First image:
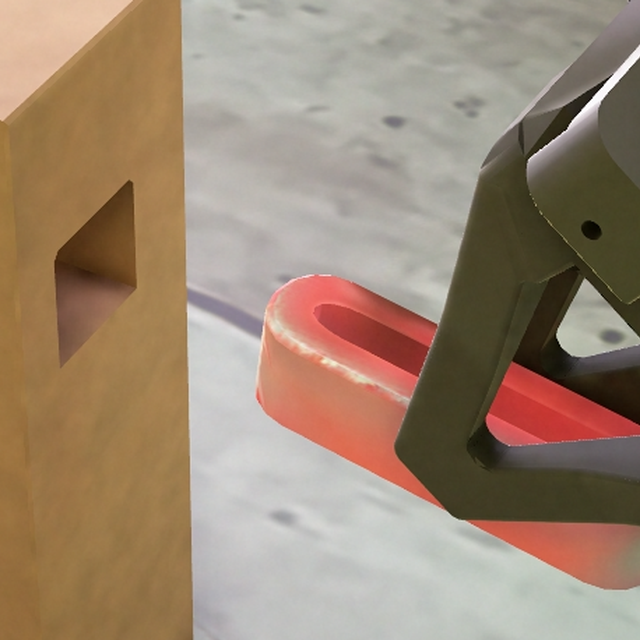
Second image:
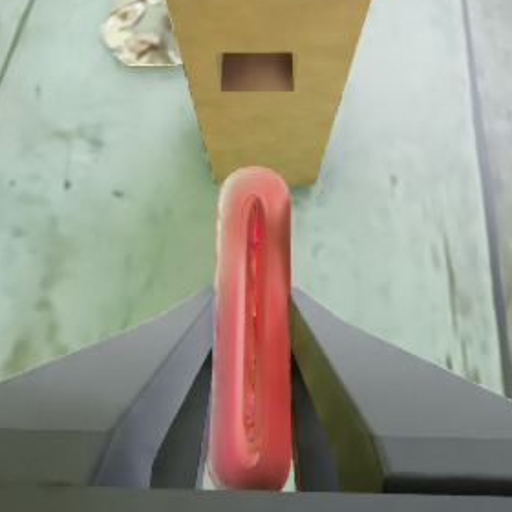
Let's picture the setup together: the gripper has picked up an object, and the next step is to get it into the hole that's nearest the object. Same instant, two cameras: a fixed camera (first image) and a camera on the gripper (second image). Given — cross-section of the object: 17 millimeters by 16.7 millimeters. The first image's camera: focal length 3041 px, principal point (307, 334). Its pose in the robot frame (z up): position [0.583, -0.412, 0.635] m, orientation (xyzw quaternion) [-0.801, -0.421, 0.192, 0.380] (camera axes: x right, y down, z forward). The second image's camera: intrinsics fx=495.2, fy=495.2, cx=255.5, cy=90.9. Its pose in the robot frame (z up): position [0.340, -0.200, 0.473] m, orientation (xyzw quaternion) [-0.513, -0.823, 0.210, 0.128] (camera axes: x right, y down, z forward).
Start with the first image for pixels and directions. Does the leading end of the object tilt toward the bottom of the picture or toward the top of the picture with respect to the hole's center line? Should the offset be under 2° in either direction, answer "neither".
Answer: up
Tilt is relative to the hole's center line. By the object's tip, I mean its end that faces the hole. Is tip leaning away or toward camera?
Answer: toward
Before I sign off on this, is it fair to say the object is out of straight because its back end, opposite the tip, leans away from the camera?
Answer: Yes
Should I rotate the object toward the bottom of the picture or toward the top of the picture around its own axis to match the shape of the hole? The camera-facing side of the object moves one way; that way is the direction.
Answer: up
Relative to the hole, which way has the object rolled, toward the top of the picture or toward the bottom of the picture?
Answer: down
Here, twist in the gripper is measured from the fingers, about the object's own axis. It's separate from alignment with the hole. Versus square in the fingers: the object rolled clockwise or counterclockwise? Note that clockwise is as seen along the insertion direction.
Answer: counterclockwise
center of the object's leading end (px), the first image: (270, 327)
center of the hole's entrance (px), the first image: (96, 272)
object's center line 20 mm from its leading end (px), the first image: (388, 387)
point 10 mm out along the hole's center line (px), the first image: (154, 293)
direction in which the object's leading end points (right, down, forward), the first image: [-0.85, -0.44, 0.28]
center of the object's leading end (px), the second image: (256, 172)
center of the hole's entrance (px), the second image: (256, 73)
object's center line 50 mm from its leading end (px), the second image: (252, 403)
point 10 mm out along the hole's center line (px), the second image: (257, 105)
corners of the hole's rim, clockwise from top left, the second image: (214, 52), (298, 52), (293, 91), (220, 91)
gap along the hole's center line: 30 mm
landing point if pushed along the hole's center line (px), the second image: (256, 70)
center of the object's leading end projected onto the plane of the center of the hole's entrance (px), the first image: (95, 264)
